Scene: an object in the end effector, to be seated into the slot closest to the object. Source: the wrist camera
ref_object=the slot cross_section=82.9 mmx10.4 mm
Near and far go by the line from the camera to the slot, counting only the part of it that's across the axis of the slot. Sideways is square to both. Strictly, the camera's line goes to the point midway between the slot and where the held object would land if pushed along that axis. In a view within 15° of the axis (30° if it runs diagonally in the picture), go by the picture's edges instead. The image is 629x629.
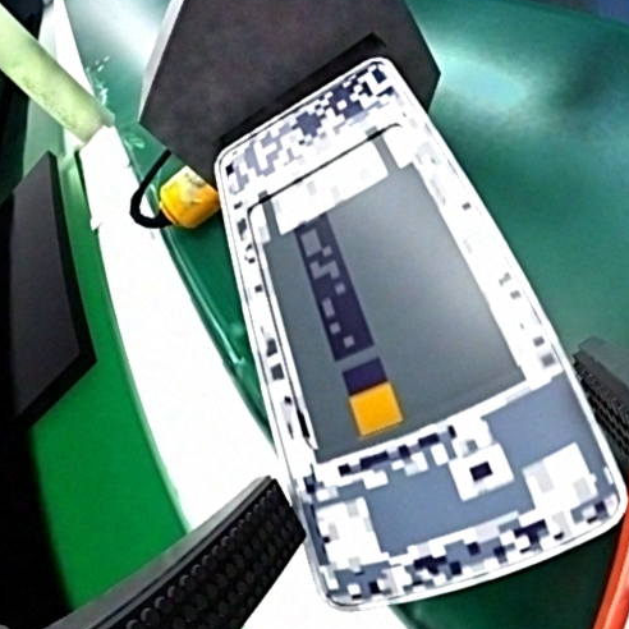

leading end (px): [298, 109]
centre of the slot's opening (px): [298, 96]
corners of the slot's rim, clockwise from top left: [210, 143], [377, 29], [388, 47], [225, 158]
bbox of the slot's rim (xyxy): [210, 29, 388, 158]
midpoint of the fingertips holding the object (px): [436, 449]
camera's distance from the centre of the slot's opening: 18.5 cm
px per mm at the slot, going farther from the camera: 2.0
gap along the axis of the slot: 9.6 mm
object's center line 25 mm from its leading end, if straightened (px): [314, 148]
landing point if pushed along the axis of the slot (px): [292, 97]
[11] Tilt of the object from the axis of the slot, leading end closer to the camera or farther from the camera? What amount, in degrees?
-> 9 degrees closer
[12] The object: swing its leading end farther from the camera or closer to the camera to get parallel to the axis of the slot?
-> farther
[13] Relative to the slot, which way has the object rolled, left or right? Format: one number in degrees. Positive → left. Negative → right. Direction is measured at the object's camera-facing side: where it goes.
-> -1
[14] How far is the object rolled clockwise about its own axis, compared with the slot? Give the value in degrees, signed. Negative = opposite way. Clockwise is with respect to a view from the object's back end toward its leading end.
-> 1
